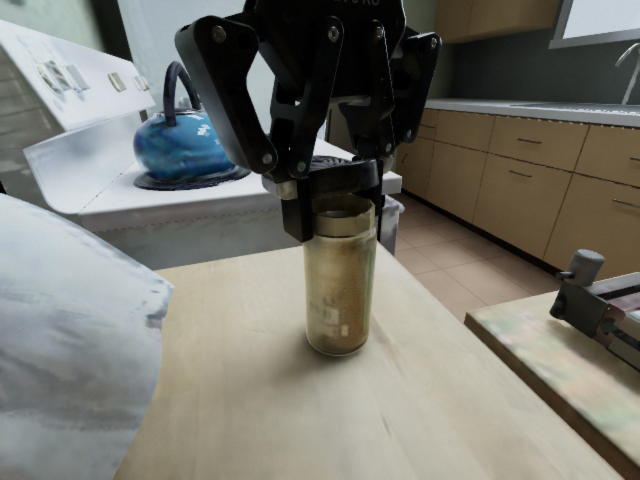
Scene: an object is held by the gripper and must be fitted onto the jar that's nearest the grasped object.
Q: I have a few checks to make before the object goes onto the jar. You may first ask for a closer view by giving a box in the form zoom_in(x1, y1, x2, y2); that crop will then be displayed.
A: zoom_in(260, 140, 400, 280)
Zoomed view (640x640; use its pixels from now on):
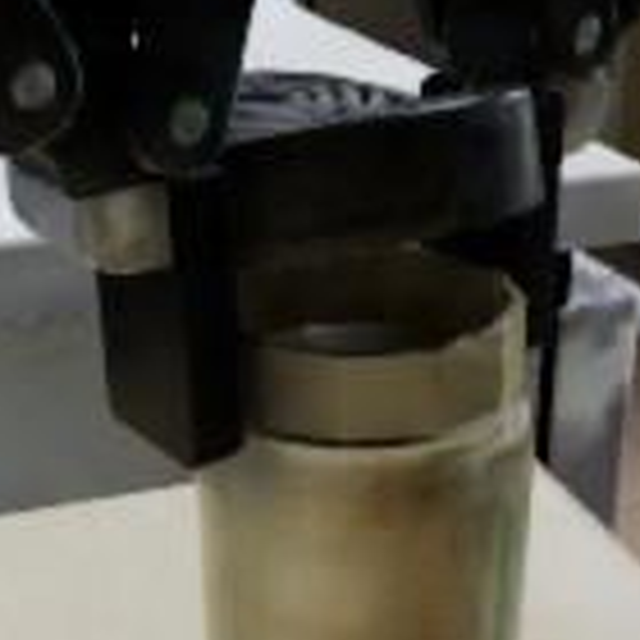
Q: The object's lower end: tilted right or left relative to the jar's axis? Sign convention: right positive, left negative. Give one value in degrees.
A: 10
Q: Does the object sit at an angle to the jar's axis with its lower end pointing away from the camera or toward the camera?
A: Toward
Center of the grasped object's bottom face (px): (356, 238)
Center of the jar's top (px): (361, 294)
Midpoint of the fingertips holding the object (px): (339, 397)
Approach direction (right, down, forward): [0.02, 0.89, 0.45]
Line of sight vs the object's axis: 83°
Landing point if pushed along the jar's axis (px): (356, 296)
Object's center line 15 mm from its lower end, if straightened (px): (356, 122)
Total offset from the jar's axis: 1.1 mm
